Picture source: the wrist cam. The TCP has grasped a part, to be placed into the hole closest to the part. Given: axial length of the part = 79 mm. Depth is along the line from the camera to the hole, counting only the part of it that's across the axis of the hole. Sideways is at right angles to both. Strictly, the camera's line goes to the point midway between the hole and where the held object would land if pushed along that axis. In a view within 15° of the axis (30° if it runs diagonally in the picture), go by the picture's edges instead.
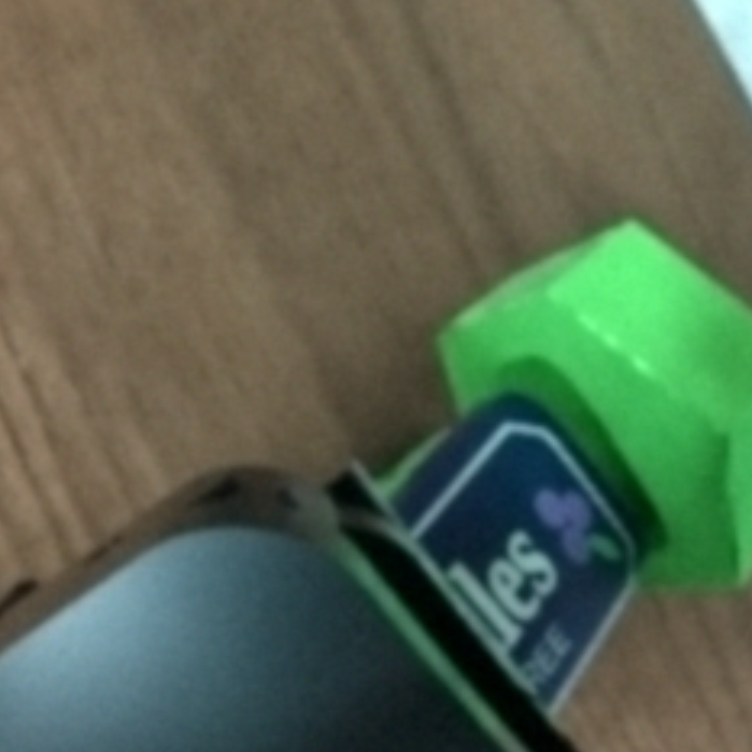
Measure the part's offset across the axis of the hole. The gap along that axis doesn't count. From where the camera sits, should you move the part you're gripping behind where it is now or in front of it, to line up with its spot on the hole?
In front
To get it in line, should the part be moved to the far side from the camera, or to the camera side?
To the camera side, 5.1 mm.
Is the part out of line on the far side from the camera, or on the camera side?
On the far side from the camera, 5.1 mm.
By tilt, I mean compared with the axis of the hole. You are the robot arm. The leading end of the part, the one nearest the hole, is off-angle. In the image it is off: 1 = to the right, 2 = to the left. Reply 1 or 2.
2
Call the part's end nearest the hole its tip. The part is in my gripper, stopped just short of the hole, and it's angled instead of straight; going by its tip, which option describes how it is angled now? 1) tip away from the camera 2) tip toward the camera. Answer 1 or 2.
1
